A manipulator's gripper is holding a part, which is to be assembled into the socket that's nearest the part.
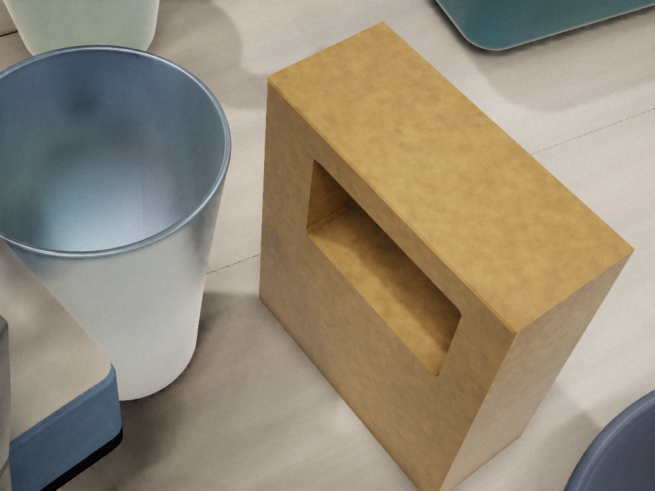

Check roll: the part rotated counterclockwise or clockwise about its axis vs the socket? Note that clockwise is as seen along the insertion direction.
counterclockwise

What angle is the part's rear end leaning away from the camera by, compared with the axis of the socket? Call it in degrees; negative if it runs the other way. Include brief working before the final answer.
Leading end at (58, 330)
10 mm back along its center line: (21, 352)
If it were straight, that would be at (19, 351)
The difference has a component of 0.5 px towards the camera
At about 0.48 px/mm, that's 0.5 / 0.48 = 1.0 mm
Its rear end leans asin(1.0 / 10) = 6° that way, so its leading end points away from the camera
=> -6

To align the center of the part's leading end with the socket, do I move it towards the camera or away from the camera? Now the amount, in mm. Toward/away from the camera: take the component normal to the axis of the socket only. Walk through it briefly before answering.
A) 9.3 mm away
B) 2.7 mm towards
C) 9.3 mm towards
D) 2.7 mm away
Leading end at (58, 330), socket at (375, 269)
Gap along the axis ≈ 78.8 mm
Pushed straight in, it lands at (321, 184)
Its miss has a component of 4.3 px away from the camera
Scale that way ≈ 1.61 px/mm
Offset = 4.3 / 1.61 = 2.7 mm
=> B

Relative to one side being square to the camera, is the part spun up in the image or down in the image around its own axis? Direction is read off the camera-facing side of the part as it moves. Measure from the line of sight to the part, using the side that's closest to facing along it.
up

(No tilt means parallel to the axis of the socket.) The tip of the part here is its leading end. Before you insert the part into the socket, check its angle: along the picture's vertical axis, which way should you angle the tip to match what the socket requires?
Down
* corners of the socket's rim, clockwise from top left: (313, 157), (462, 313), (437, 379), (305, 233)
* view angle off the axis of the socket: 64°
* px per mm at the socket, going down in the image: 3.7
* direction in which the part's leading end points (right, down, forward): [0.72, -0.48, 0.50]
